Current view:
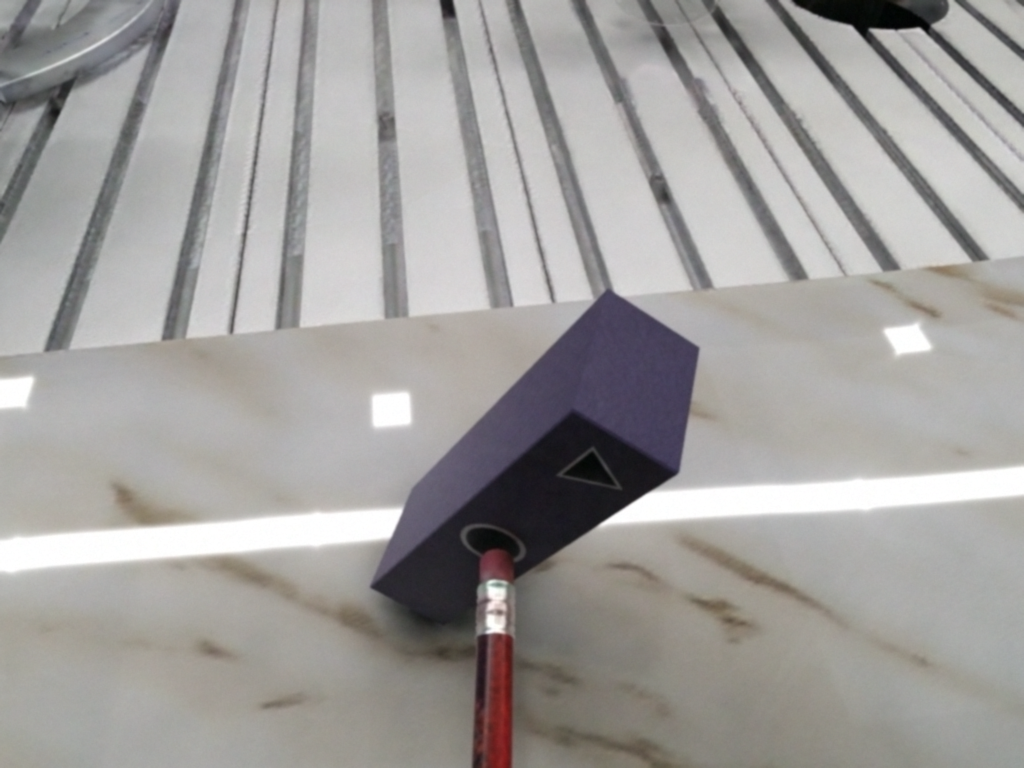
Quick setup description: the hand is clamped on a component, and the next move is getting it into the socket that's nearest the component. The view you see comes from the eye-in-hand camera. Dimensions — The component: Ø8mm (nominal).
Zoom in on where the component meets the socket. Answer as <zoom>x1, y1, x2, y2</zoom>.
<zoom>370, 460, 600, 690</zoom>
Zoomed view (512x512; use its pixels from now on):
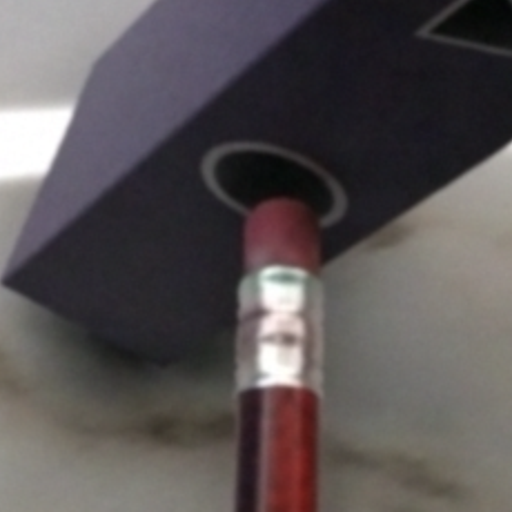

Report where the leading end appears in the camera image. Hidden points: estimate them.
(283, 213)

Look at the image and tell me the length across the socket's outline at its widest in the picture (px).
127 px

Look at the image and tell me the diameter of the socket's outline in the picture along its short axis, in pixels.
63 px

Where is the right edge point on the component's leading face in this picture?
(319, 217)

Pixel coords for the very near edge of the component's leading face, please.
(289, 194)

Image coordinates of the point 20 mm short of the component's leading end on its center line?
(278, 409)

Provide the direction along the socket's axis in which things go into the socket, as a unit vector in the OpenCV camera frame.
[0.26, -0.71, 0.65]

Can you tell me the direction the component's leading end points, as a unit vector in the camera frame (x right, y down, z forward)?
[0.01, -0.74, 0.67]

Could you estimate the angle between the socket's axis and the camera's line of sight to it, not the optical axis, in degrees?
61°

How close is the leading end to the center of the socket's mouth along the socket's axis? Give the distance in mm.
3.8 mm

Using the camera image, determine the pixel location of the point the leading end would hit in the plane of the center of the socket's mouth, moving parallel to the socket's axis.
(293, 181)

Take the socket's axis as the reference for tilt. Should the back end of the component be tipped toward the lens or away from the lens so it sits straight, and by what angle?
Away from the lens, 3°

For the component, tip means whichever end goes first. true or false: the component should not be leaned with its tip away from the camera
true

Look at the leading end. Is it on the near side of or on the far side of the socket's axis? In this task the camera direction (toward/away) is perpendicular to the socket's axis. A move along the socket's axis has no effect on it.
near side

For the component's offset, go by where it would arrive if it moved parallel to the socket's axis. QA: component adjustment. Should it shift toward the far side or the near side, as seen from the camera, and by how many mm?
Far side, 2.3 mm

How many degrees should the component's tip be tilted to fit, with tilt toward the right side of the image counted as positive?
14°

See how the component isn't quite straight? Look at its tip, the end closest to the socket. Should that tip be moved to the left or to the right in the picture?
Right

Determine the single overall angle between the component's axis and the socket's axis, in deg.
15°
